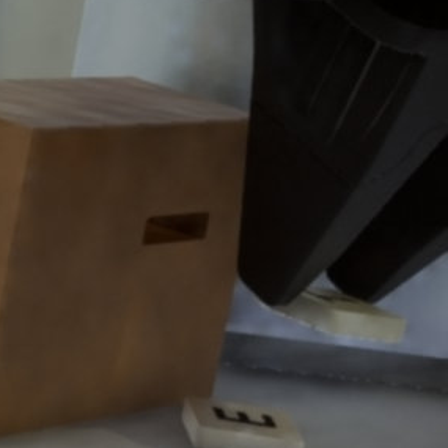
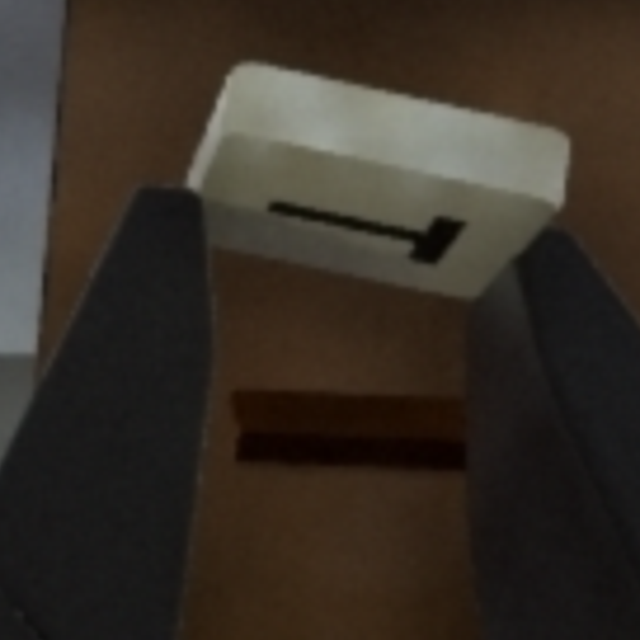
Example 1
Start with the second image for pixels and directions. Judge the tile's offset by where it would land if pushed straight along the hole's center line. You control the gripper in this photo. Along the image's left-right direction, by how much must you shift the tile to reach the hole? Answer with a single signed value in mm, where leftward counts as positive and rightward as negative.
-1.9 mm
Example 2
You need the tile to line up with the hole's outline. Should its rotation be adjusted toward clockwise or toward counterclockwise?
It should be adjusted toward counterclockwise.
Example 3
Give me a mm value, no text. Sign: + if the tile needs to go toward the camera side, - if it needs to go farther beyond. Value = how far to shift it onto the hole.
5.4
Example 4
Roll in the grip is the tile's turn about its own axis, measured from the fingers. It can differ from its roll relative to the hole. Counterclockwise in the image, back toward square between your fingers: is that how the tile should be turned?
Yes
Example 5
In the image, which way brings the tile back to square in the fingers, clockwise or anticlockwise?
anticlockwise
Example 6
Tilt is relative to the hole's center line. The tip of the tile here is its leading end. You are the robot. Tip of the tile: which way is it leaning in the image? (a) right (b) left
b
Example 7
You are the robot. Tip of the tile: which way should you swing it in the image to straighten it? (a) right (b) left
a
